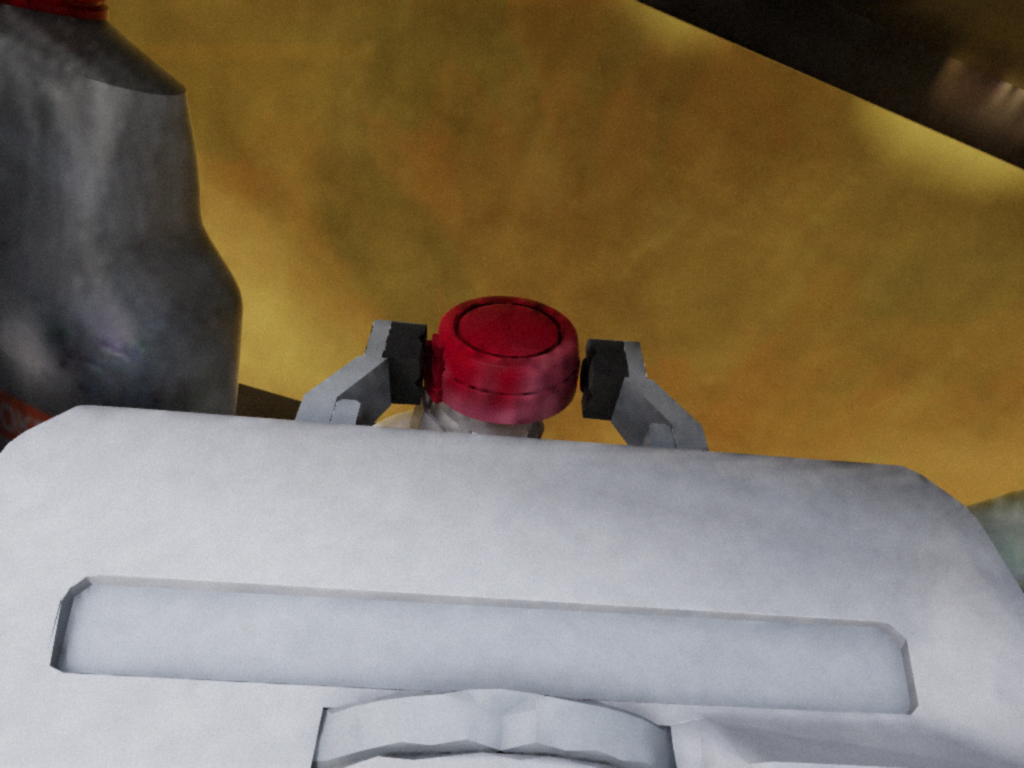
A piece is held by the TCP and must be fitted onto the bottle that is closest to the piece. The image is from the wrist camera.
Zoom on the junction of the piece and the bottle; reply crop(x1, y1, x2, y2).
crop(400, 280, 650, 530)
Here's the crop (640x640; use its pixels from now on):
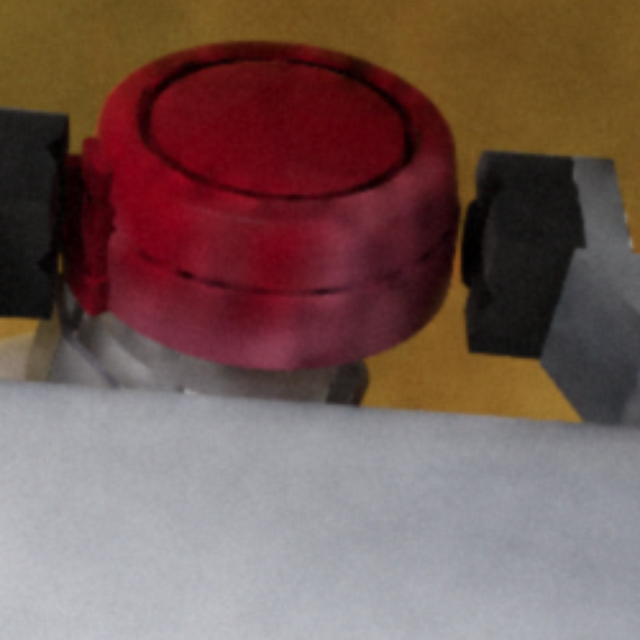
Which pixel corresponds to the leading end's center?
(257, 255)
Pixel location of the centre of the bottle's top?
(218, 321)
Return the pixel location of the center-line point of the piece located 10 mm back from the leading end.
(263, 184)
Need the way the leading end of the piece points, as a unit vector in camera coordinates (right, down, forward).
[-0.08, 0.81, 0.58]
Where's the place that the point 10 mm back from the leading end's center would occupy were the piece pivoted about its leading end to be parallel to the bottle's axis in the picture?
(285, 185)
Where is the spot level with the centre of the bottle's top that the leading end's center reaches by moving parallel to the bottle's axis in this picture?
(232, 316)
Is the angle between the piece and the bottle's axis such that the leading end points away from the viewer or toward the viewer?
Away
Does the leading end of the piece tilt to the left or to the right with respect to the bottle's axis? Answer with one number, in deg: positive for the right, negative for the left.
14
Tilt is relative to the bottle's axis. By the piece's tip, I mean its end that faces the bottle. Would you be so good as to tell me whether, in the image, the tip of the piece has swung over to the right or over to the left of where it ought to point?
It has swung 14° over to the right.
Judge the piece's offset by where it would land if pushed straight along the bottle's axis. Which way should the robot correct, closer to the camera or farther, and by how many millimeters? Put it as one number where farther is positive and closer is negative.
-2.0 mm
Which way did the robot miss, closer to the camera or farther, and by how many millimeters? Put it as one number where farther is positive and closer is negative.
+2.0 mm
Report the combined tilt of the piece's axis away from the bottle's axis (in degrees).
15
